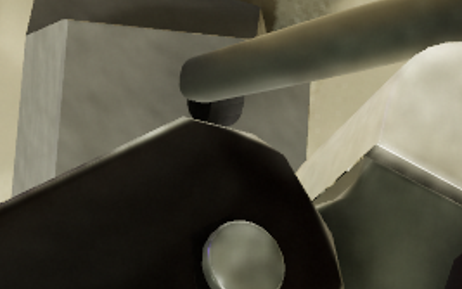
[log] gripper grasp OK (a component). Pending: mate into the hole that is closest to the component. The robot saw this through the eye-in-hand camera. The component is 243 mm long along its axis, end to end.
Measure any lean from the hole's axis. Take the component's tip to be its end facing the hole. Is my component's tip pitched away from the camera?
Yes.

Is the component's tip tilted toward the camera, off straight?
No.

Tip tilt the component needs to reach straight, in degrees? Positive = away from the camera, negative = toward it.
-5.8°

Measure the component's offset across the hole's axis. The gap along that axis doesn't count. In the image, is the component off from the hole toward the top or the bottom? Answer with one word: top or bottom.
top

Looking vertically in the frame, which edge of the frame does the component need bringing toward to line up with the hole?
The bottom edge

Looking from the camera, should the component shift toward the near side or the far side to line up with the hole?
Far side

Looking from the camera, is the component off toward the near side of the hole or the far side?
Near side
